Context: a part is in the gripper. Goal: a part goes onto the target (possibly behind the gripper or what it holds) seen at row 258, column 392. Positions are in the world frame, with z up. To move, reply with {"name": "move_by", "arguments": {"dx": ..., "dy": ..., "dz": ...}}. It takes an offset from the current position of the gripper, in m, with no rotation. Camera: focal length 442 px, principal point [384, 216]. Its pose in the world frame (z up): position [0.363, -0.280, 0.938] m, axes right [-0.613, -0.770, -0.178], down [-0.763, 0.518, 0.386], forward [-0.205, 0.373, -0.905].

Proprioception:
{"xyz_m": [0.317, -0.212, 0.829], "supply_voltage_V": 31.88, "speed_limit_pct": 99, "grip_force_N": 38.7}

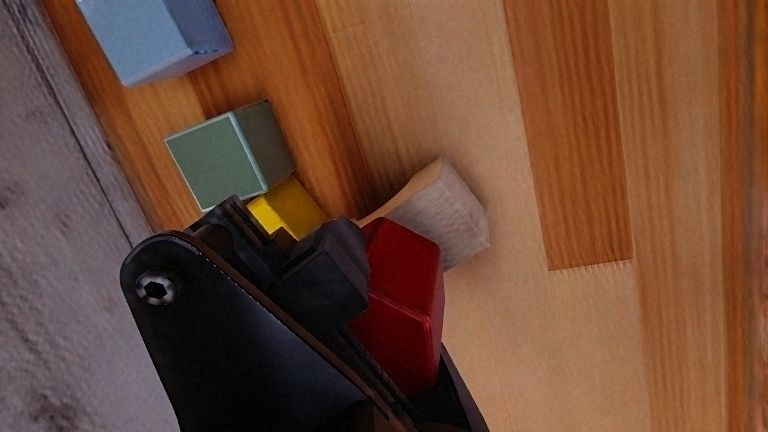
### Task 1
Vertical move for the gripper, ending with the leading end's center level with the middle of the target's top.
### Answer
{"name": "move_by", "arguments": {"dx": 0.000, "dy": 0.000, "dz": -0.008}}
